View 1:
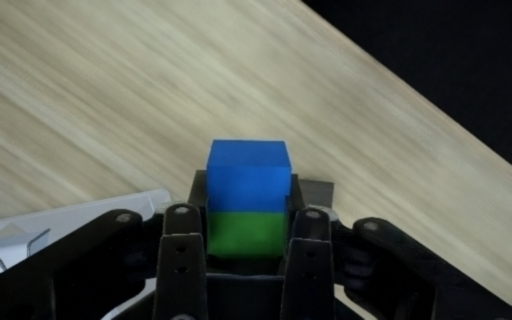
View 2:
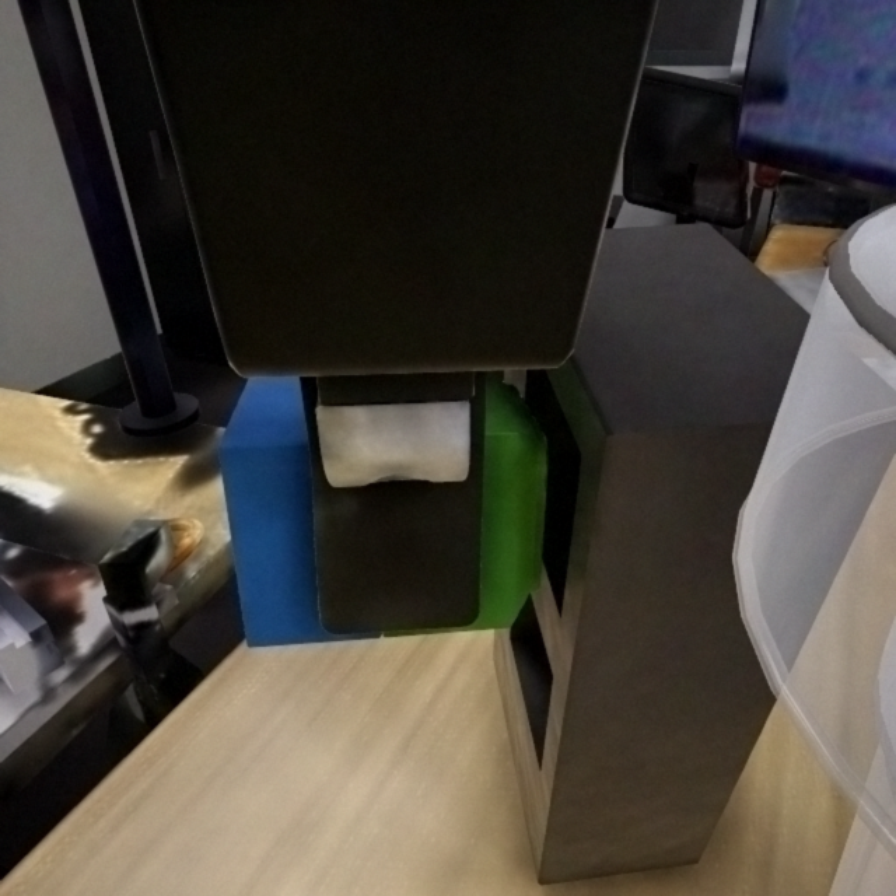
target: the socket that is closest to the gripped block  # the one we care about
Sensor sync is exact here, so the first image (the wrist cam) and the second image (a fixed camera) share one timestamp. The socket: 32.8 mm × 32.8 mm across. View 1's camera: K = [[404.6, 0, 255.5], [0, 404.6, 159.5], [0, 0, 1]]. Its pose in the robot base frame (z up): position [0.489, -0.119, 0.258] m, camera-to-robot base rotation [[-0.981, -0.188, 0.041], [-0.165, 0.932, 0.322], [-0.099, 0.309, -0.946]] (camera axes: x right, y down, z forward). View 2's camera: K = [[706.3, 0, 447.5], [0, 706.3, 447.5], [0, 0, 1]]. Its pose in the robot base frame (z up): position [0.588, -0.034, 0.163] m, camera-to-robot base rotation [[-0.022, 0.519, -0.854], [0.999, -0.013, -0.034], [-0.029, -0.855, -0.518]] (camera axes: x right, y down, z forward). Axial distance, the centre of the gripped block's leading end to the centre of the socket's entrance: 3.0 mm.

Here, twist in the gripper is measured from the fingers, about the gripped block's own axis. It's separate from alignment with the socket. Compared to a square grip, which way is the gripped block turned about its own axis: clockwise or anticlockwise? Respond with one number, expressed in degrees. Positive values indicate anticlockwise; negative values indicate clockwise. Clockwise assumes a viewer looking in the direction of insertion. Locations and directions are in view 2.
0.8

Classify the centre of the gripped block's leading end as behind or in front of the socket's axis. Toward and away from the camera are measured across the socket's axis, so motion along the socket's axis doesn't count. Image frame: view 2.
behind

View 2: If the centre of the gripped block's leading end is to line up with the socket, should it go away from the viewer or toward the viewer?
toward

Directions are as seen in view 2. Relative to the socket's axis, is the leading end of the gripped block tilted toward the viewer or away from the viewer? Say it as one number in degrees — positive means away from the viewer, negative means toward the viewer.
1.0

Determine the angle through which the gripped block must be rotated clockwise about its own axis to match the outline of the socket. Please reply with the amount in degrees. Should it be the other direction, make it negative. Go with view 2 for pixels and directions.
13.7

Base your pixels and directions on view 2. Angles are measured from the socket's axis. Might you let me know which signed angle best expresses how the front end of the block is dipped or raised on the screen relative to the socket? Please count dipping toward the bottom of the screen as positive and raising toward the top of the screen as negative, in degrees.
+2.1°
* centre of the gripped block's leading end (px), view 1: (246, 243)
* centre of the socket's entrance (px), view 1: (245, 251)
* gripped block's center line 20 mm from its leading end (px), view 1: (247, 203)
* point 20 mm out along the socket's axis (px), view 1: (246, 210)
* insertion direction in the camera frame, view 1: [-0.03, 0.95, 0.31]
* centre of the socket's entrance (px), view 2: (544, 472)
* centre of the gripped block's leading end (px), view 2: (525, 483)
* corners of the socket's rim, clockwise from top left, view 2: (528, 332), (582, 456), (560, 619), (519, 483)
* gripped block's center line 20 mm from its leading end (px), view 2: (401, 490)
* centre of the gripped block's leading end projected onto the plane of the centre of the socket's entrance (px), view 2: (543, 481)
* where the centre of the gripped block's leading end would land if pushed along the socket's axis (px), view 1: (246, 249)

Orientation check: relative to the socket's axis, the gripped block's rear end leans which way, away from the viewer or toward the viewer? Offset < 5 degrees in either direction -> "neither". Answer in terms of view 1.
neither

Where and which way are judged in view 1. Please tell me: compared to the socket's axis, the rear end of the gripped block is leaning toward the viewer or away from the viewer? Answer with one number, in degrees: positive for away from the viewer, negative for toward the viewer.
-2.4
